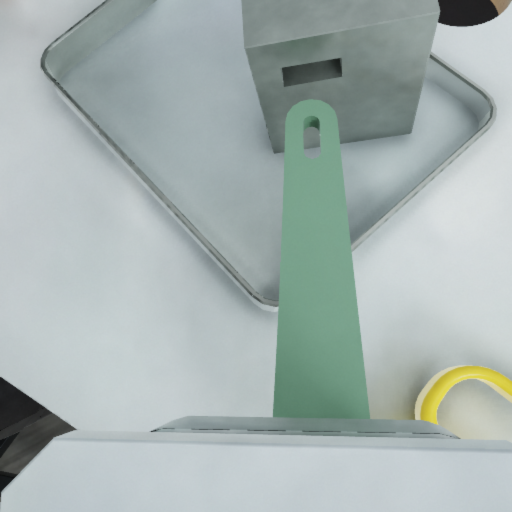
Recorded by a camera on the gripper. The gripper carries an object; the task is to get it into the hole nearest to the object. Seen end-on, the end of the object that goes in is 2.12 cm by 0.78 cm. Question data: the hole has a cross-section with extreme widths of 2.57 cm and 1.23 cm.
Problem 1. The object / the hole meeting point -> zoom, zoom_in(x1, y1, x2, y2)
zoom_in(180, 0, 450, 270)
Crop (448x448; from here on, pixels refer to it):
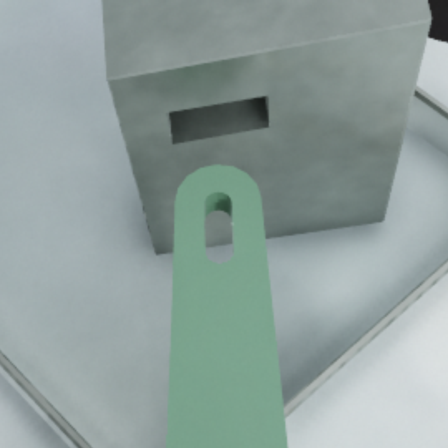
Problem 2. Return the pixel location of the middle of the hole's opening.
[218, 120]
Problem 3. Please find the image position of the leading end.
[216, 174]
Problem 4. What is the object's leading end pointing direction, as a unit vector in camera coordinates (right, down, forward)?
[0.01, -0.94, 0.33]
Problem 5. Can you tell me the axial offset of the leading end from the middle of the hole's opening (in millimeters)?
15
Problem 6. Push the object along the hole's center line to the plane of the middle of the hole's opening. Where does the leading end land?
[211, 125]
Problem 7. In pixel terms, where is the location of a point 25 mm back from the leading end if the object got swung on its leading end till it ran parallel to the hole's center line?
[226, 260]
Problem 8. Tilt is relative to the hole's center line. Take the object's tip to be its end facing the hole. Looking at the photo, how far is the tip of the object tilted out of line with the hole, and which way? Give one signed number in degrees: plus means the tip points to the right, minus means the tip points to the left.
4°
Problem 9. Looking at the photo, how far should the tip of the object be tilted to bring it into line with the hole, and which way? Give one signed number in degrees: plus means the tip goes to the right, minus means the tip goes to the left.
-4°
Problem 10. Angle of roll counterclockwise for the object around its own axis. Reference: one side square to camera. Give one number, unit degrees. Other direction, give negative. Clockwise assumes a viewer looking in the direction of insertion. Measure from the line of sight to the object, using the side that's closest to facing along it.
-2
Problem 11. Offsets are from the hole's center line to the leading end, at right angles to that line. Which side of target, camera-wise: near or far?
Far.
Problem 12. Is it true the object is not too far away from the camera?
No
